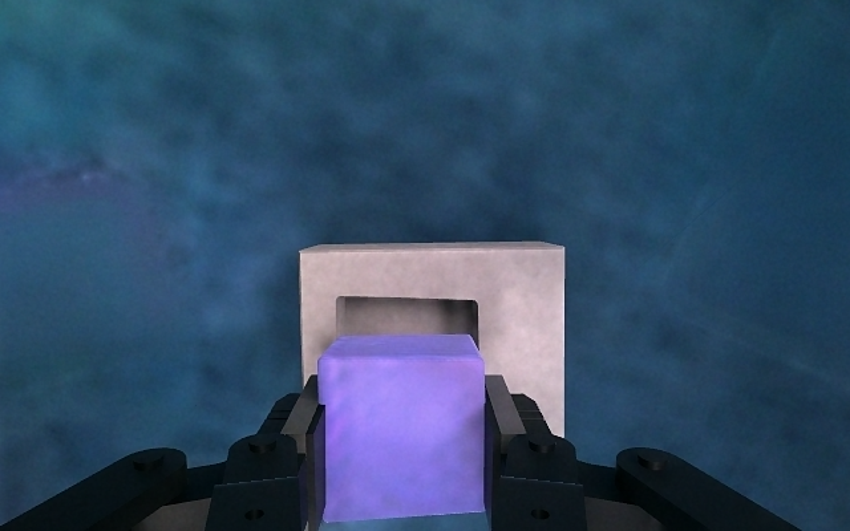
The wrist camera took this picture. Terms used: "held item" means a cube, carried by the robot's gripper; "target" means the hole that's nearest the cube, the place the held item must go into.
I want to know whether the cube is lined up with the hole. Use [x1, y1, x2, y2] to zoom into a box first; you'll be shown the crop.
[290, 200, 580, 490]
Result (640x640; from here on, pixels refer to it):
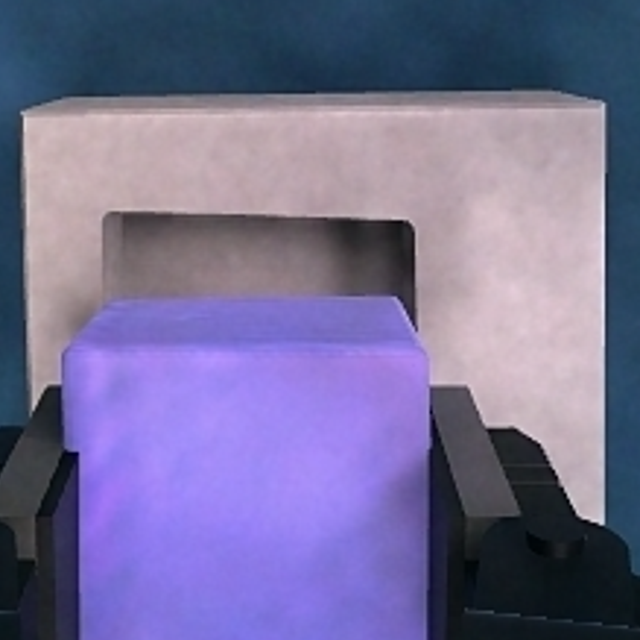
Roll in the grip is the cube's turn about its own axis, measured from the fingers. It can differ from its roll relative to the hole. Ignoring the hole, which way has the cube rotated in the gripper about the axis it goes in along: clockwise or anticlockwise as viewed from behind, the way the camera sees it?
anticlockwise
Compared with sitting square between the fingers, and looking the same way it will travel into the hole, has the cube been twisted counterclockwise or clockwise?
counterclockwise
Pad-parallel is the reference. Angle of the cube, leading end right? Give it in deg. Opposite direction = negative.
0
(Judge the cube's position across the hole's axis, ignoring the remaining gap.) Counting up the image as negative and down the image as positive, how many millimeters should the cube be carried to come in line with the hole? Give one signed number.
-5.6 mm
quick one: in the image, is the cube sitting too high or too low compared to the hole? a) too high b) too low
b
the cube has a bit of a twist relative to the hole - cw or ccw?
ccw
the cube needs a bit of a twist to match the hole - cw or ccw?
cw
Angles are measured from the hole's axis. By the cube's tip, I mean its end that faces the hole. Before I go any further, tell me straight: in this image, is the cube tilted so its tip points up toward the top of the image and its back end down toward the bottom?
No
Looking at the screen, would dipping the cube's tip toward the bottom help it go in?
No
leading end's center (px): (258, 433)
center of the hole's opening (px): (259, 363)
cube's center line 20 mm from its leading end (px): (255, 481)
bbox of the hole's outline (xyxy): [96, 208, 420, 517]
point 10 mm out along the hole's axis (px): (257, 382)
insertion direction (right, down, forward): [-0.01, -0.08, 1.00]
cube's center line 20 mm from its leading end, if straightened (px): (253, 487)
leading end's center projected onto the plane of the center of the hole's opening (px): (260, 404)
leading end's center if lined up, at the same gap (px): (257, 389)
